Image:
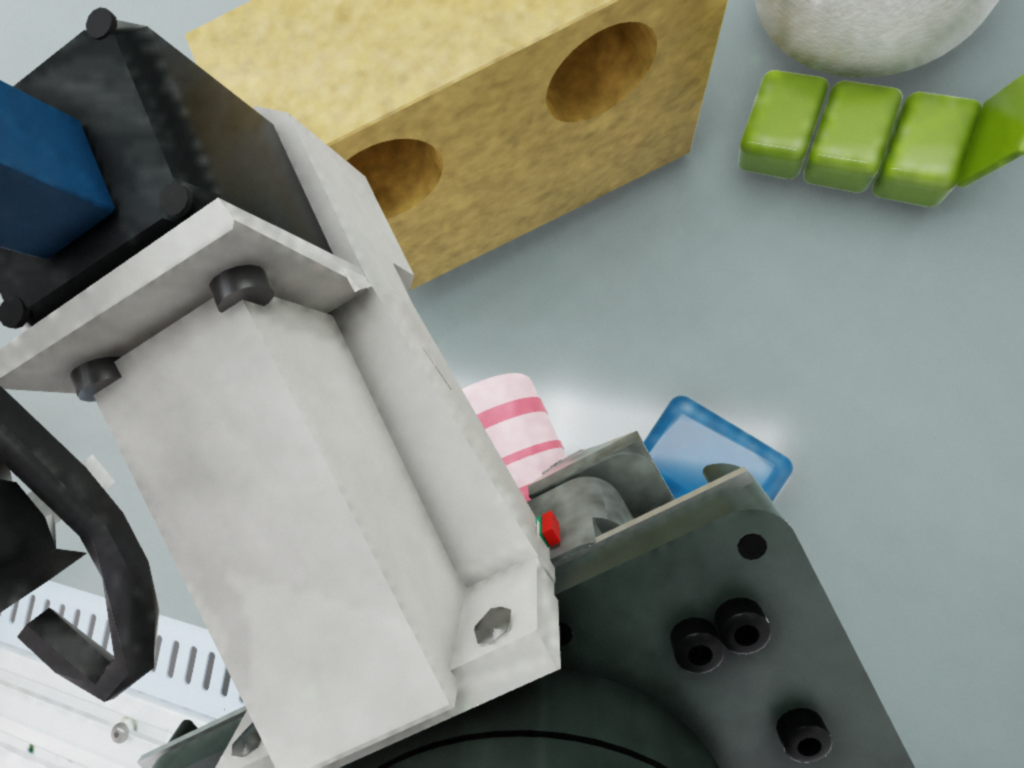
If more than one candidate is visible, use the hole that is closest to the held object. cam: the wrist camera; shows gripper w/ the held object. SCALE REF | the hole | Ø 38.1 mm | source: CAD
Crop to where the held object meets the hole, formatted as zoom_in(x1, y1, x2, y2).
zoom_in(120, 130, 580, 590)
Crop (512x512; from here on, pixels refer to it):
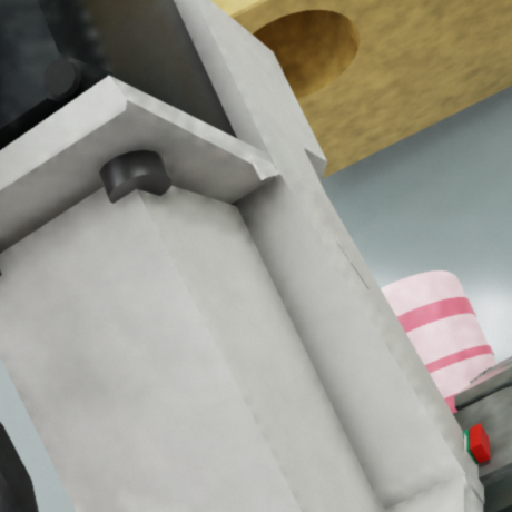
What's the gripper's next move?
It's lined up and straight, so guide it straight in.
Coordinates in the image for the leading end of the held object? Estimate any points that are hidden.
(398, 296)
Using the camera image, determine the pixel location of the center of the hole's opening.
(296, 59)
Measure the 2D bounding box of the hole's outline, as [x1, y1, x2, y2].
[230, 9, 359, 102]
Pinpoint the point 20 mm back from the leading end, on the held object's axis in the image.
(429, 366)
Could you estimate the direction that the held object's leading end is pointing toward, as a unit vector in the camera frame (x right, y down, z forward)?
[-0.40, -0.88, 0.26]
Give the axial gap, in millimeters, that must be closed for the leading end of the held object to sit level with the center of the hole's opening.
75 mm
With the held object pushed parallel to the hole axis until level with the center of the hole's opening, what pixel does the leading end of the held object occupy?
(292, 65)
